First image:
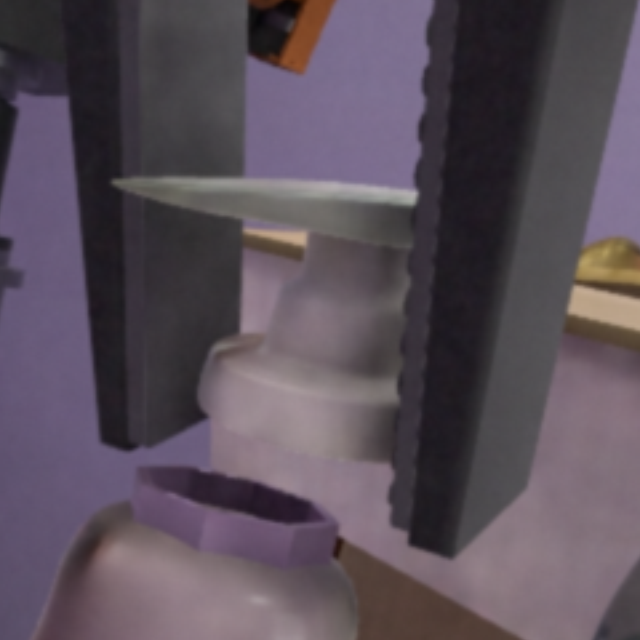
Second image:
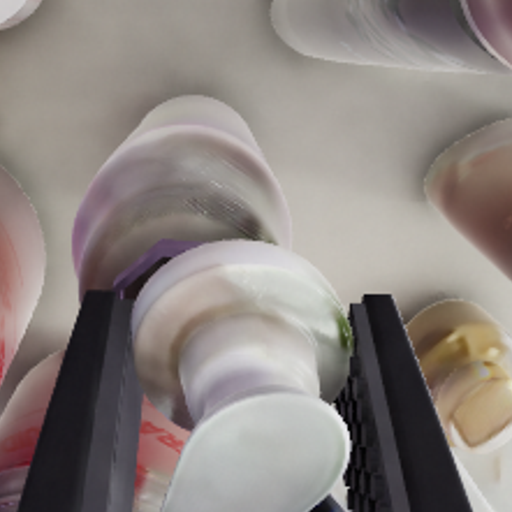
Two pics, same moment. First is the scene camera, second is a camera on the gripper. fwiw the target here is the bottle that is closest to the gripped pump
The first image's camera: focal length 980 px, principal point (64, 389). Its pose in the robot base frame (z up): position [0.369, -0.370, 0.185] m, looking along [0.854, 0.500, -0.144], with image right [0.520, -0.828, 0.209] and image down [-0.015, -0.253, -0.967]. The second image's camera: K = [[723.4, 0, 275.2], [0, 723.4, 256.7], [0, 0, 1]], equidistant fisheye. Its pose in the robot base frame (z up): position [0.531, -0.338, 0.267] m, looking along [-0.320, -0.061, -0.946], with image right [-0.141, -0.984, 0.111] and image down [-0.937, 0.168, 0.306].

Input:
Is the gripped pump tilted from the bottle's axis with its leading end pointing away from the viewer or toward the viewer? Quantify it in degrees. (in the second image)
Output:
toward, 11°
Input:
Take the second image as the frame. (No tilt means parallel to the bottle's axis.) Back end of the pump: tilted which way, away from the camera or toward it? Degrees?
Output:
Away from the camera, 11°
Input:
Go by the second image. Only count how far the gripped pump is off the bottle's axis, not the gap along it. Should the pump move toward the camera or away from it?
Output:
away
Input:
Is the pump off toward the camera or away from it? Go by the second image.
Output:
toward
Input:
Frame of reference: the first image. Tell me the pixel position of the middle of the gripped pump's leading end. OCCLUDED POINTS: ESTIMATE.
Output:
(322, 421)
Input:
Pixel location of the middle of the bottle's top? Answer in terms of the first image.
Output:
(235, 492)
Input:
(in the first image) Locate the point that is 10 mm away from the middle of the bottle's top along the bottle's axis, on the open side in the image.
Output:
(253, 416)
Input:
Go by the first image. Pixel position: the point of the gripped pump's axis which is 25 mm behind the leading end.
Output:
(357, 216)
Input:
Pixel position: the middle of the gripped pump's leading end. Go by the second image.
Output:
(236, 331)
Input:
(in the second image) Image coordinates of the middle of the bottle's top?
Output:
(186, 322)
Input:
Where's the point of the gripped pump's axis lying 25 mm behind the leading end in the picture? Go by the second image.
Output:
(251, 450)
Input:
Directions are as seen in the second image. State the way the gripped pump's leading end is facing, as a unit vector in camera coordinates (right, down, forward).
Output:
[-0.11, -0.48, 0.87]
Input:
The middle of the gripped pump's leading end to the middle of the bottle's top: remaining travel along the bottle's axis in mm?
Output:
11.6 mm
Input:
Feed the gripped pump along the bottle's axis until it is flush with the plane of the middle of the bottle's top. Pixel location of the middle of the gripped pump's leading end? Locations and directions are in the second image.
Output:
(232, 302)
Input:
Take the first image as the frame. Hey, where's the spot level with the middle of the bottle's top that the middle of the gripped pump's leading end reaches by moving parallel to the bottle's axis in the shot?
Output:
(299, 510)
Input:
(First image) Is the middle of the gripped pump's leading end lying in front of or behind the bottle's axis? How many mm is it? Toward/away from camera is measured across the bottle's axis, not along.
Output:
in front, 0.4 mm
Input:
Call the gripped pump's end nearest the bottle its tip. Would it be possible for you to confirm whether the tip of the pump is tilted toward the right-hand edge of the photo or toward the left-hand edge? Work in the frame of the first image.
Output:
It is tilted toward the right-hand edge.
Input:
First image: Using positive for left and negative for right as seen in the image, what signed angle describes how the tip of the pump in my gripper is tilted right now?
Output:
-4°
